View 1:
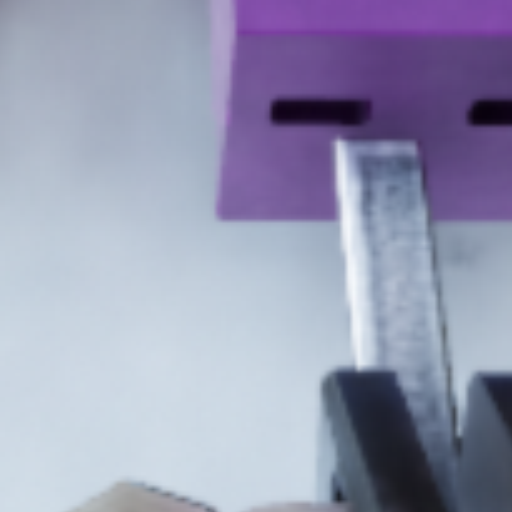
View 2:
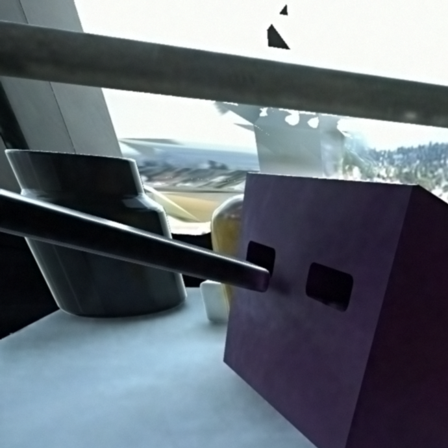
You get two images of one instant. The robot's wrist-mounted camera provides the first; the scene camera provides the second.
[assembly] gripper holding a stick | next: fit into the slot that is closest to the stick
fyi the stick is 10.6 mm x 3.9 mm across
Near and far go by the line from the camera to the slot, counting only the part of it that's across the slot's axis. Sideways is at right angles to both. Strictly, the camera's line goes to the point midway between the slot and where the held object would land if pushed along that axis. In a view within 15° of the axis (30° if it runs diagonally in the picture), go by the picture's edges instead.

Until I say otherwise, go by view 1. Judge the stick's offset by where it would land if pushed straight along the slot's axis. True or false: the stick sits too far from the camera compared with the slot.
True

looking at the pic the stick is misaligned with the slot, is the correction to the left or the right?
to the left

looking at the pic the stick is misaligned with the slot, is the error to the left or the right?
to the right

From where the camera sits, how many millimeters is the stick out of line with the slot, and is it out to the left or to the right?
6.4 mm, to the right
